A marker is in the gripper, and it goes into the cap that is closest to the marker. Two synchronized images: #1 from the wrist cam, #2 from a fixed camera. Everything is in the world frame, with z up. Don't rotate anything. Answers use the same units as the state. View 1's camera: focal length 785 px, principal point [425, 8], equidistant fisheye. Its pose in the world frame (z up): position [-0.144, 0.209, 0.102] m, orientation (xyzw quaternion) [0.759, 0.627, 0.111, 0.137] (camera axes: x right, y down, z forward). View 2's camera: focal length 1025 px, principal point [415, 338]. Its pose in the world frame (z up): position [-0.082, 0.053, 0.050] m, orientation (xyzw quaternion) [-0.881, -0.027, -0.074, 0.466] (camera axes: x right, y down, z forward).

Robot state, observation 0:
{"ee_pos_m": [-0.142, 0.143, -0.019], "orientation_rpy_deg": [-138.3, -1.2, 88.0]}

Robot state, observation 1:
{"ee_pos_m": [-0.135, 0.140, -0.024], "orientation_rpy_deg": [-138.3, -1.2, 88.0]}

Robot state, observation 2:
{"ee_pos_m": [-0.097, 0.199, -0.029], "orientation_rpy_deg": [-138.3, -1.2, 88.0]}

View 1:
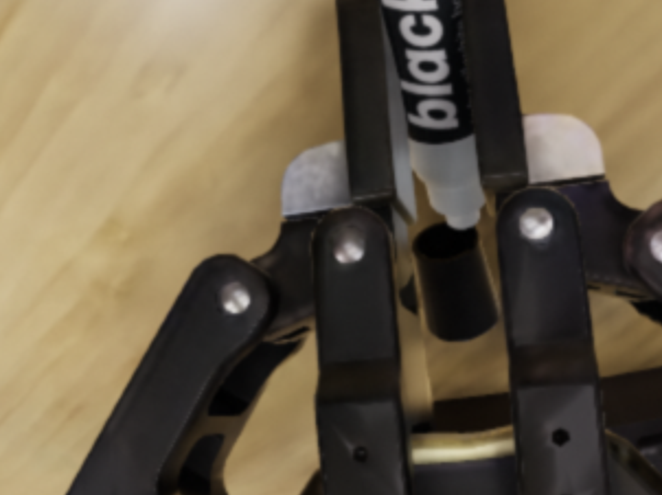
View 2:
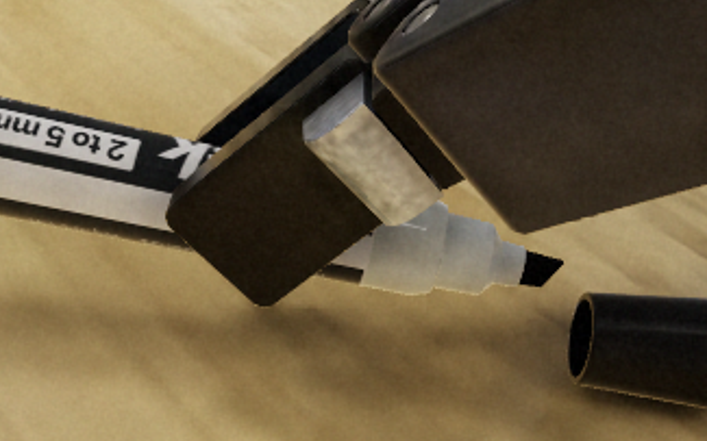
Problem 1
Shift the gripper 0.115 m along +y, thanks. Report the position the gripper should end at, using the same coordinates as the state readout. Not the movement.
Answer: [-0.097, 0.314, -0.029]
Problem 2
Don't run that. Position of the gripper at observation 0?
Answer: [-0.142, 0.143, -0.019]
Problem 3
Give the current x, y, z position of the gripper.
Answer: [-0.097, 0.199, -0.029]
